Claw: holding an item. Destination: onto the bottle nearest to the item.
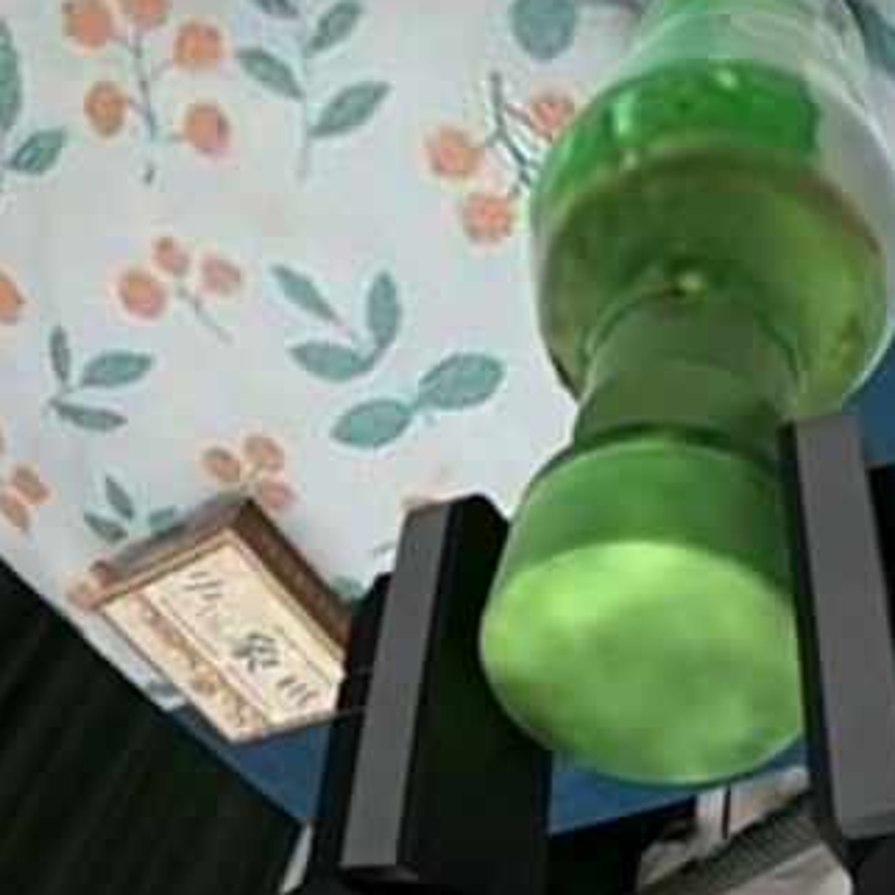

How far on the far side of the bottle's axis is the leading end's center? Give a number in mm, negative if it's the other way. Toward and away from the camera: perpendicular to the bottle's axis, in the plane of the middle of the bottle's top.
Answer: -3.5
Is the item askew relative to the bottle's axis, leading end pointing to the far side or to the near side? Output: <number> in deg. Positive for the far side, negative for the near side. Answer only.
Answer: +1.4
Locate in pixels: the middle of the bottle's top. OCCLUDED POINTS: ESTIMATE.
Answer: (679, 457)
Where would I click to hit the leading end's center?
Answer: (669, 553)
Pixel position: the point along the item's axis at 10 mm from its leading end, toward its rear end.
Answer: (658, 625)
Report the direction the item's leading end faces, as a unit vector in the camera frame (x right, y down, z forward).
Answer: [0.11, -0.60, 0.80]
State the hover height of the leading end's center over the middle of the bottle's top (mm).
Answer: 20.6
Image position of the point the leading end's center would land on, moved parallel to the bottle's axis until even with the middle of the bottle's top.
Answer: (689, 433)
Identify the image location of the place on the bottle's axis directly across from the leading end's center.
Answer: (658, 579)
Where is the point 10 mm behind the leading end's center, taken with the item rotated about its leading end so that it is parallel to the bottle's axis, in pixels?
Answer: (657, 627)
